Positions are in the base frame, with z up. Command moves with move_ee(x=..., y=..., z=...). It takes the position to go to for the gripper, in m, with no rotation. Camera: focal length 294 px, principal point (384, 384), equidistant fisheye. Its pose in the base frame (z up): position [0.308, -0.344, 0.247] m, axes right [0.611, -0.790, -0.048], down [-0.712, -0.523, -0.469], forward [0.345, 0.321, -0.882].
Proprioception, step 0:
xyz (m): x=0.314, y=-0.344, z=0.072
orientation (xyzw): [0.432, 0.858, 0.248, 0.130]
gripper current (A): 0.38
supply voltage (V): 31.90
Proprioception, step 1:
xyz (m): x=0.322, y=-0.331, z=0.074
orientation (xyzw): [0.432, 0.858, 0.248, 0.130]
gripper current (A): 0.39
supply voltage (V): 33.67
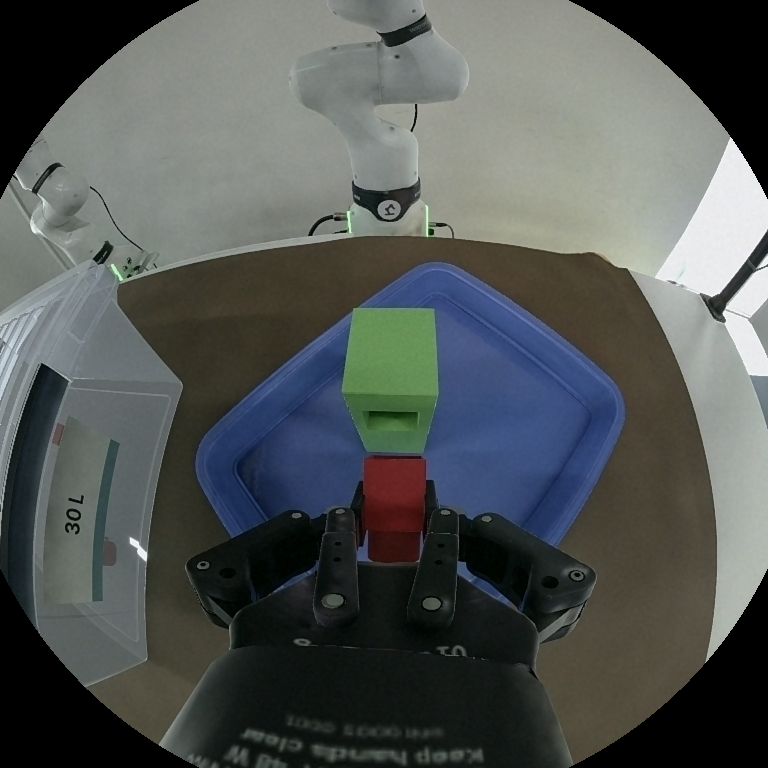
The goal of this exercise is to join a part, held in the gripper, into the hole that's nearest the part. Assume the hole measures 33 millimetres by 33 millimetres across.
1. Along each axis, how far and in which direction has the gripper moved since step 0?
x=0.008, y=0.013, z=0.002
